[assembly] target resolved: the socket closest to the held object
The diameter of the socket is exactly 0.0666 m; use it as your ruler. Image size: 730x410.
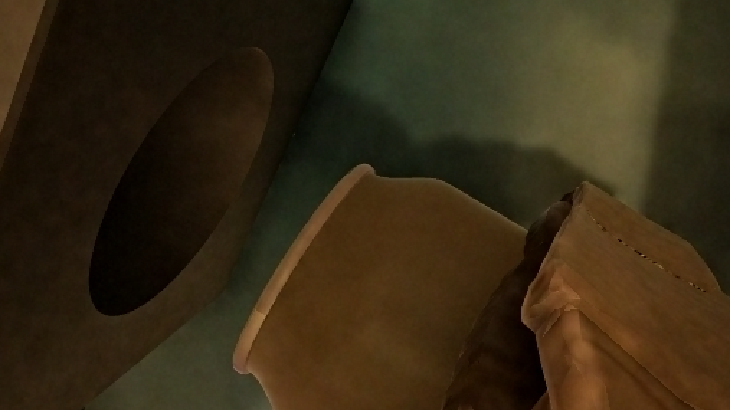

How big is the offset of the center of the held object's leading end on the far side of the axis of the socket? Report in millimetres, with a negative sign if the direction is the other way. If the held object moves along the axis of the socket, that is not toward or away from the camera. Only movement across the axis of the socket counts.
3.0
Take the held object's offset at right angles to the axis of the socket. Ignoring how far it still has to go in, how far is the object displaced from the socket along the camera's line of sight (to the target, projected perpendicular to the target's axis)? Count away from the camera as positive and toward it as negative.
+3.0 mm
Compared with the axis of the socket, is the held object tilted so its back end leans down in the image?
Yes
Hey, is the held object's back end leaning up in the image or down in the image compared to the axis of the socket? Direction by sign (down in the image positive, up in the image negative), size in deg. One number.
4
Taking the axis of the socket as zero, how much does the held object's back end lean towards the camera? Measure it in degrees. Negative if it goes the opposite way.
1
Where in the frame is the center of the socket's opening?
[196, 181]
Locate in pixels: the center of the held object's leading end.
[303, 262]
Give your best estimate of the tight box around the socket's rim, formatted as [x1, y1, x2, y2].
[88, 47, 273, 315]
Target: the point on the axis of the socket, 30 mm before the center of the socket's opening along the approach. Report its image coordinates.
[315, 240]
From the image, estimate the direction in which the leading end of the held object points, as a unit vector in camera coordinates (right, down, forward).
[-0.86, -0.51, -0.03]
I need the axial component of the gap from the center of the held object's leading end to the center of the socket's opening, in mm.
29.5
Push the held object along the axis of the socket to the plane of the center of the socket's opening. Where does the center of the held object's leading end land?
[187, 205]
